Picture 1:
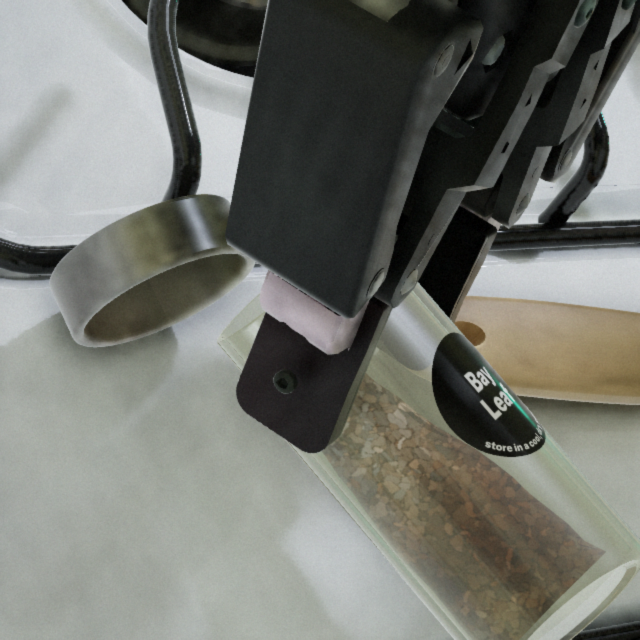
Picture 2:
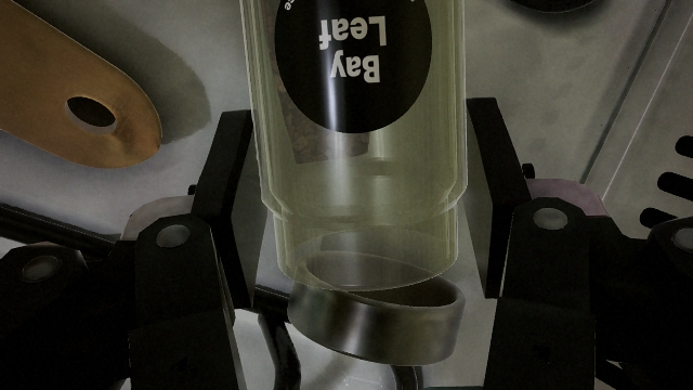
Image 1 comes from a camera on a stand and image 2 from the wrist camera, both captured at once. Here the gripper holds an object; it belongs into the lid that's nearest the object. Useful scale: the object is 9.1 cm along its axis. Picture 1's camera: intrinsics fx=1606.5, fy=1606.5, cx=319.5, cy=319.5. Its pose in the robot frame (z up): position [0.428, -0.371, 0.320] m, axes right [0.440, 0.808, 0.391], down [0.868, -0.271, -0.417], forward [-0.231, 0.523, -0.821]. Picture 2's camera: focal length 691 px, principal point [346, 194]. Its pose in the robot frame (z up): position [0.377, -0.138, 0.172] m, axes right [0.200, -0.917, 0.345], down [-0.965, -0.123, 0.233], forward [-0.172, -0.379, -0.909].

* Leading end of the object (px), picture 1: [285, 283]
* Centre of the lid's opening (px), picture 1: [166, 299]
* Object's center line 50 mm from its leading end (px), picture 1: [441, 465]
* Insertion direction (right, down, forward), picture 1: [-0.44, -0.87, 0.23]
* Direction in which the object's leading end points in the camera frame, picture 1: [-0.65, -0.76, 0.07]
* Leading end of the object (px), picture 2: [367, 255]
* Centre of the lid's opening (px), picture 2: [381, 277]
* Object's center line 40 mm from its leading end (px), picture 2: [355, 64]
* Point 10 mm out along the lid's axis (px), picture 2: [390, 239]
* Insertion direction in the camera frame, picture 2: [-0.20, 0.97, 0.17]
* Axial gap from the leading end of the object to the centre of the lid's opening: 11.3 mm
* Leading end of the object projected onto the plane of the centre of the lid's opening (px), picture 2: [356, 305]
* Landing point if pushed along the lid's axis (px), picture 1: [261, 237]
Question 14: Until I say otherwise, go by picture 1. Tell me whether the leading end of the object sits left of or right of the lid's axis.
Right
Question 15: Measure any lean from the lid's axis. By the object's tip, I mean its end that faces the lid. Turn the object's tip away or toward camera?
away
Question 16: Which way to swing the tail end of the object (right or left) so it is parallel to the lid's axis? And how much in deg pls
Left, 14°
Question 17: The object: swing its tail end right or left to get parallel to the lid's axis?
Left
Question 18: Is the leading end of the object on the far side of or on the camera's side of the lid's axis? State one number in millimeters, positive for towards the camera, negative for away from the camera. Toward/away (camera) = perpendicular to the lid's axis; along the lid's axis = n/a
11.1
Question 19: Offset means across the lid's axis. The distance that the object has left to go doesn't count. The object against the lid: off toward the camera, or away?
toward the camera
